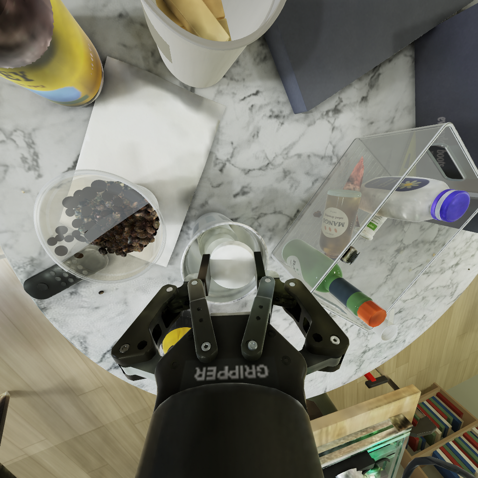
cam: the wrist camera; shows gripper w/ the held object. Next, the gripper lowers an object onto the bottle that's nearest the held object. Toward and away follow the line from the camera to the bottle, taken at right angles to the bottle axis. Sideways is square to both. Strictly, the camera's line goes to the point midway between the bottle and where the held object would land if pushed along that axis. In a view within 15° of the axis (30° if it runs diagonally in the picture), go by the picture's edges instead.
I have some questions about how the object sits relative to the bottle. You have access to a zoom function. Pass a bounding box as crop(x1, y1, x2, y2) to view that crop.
crop(180, 210, 280, 310)
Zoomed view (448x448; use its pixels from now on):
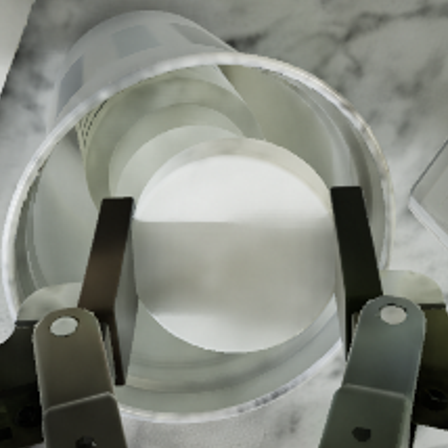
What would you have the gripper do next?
Swing the object's back end 13 deg right and 9 deg to the far side, pivoting on its leading end. Shift the object 5.6 mm left and 3.3 mm to the far side. Then push it straight on.
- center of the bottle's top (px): [193, 198]
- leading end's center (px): [236, 234]
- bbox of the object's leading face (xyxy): [133, 137, 338, 326]
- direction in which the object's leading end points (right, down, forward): [0.01, -0.29, 0.96]
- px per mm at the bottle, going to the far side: 3.4
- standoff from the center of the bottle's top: 33.5 mm
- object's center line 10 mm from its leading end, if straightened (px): [246, 254]
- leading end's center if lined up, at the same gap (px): [219, 257]
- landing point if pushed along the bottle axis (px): [207, 178]
